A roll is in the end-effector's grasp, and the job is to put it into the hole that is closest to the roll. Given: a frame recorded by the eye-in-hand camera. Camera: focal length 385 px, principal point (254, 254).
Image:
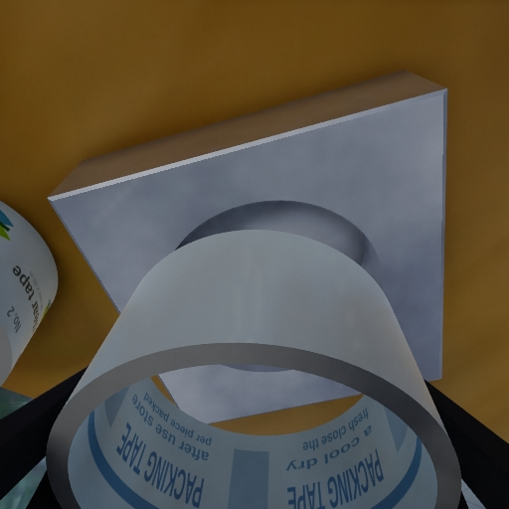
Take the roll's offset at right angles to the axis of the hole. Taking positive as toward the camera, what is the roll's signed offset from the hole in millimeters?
+9.9 mm
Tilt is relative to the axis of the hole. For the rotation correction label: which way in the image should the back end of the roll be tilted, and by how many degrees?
Right, 5°
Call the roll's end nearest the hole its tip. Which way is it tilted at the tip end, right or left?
right
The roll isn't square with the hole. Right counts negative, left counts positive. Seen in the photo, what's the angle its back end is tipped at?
5°
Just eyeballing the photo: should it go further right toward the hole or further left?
It should go further right.
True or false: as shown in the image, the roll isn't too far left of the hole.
False
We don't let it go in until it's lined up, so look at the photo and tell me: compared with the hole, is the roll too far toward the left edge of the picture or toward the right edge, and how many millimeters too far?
Toward the left edge, 6.9 mm
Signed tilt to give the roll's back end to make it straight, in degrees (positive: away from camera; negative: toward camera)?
+7°
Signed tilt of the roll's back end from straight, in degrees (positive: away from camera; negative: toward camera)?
-7°
